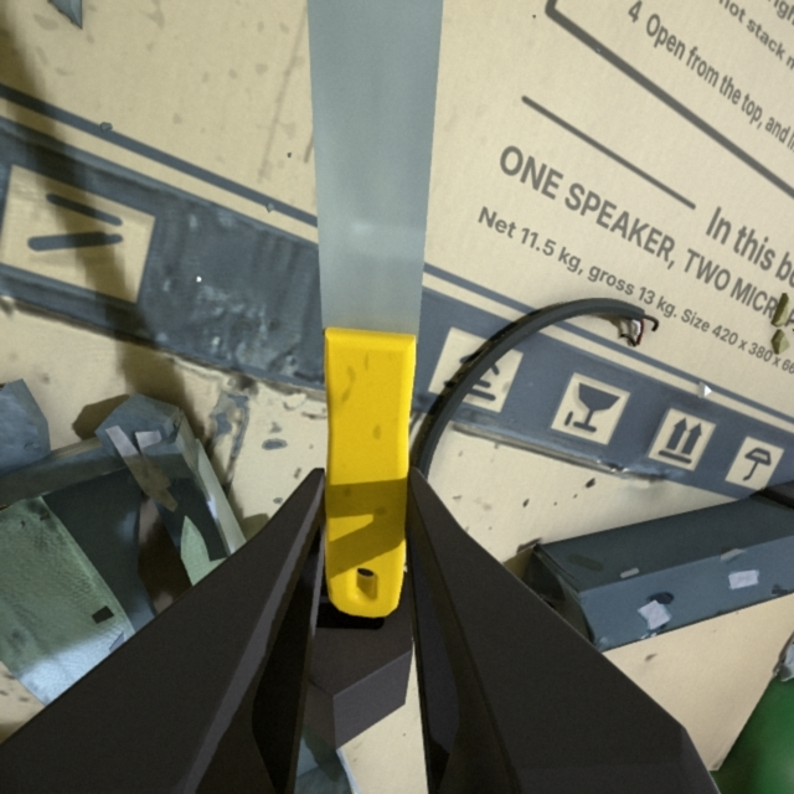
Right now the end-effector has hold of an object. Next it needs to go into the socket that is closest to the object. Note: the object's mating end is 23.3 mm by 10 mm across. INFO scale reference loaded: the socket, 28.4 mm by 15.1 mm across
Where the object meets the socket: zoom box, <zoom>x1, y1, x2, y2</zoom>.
<zoom>230, 440, 470, 680</zoom>
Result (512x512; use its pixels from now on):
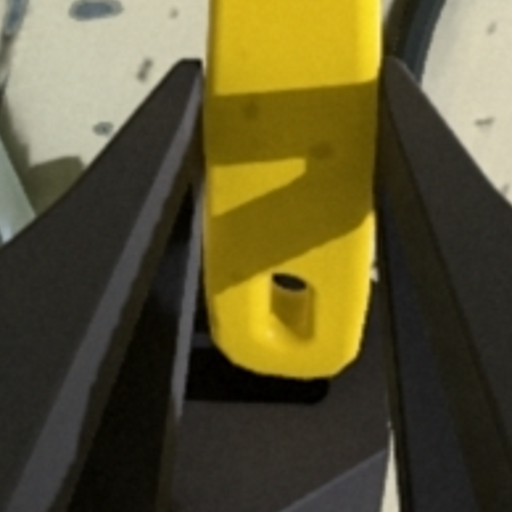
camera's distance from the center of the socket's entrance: 15.5 cm
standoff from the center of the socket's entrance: 0.4 mm
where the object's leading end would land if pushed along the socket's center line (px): (286, 352)
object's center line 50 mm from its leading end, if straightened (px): (292, 128)
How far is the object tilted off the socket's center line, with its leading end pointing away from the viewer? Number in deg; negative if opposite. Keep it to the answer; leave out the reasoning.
0
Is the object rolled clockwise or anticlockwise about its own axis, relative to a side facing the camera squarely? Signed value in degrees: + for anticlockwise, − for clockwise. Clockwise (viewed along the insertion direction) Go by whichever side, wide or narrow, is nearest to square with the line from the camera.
-8
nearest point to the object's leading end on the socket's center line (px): (242, 353)
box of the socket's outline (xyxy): [143, 307, 332, 405]
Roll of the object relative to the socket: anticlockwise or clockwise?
clockwise
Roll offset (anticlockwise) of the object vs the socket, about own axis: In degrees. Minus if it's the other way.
-5
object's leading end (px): (286, 350)
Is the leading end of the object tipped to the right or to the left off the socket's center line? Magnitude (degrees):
0°
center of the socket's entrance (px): (243, 354)
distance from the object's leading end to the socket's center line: 7.0 mm
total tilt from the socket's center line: 0°
